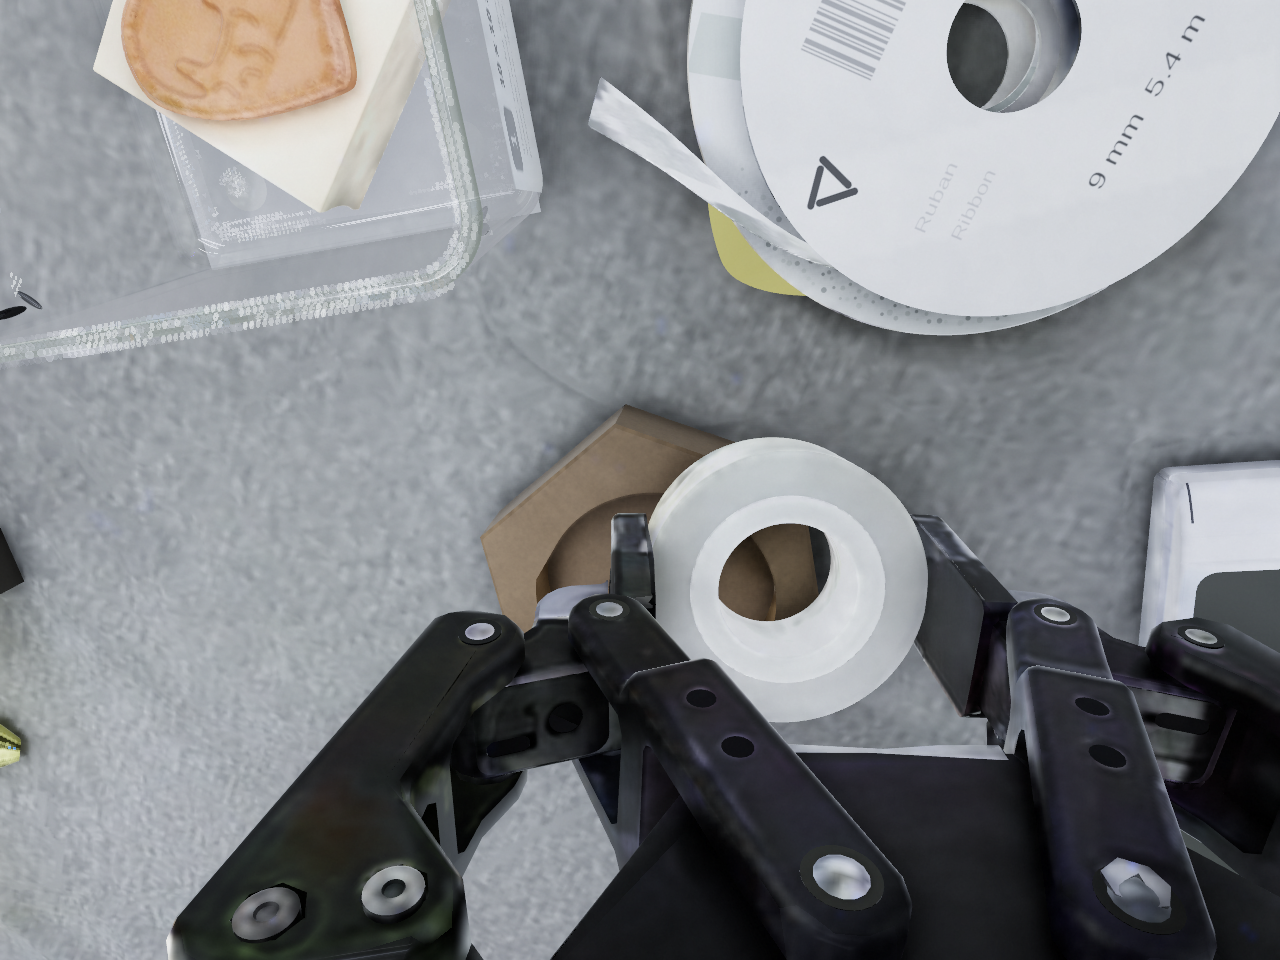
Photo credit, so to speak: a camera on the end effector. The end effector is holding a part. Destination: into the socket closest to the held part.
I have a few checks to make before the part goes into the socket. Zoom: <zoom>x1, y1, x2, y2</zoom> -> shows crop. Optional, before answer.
<zoom>420, 70, 1200, 850</zoom>
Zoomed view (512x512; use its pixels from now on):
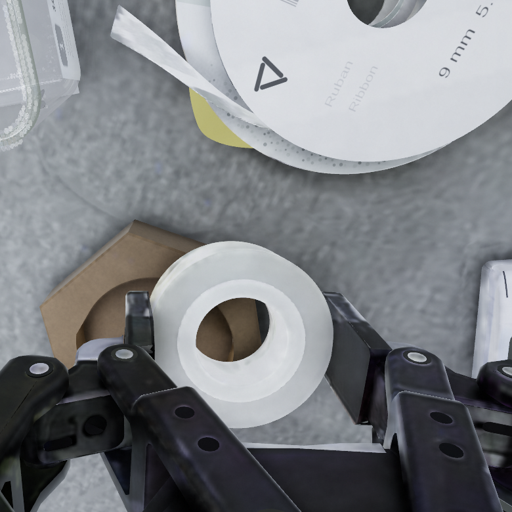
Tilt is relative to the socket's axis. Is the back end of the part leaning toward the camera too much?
Yes
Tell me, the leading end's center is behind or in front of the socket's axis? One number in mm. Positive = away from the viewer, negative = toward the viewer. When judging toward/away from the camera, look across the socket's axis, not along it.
-17.9
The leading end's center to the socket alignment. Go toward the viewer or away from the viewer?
Away
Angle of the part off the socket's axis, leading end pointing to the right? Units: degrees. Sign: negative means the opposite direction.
-8.0
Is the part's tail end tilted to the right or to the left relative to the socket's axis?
Right
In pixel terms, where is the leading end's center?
(225, 323)
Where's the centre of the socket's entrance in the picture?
(153, 348)
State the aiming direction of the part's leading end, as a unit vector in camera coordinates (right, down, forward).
[-0.03, -0.18, 0.98]
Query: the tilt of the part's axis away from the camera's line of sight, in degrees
18.9
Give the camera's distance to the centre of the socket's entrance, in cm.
19.2 cm
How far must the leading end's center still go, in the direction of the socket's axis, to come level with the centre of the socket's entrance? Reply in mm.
10.5 mm
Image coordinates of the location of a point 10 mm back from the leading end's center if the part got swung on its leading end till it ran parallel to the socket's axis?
(226, 337)
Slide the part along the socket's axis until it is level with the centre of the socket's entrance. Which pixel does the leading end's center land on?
(224, 309)
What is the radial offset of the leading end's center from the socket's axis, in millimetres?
29.2
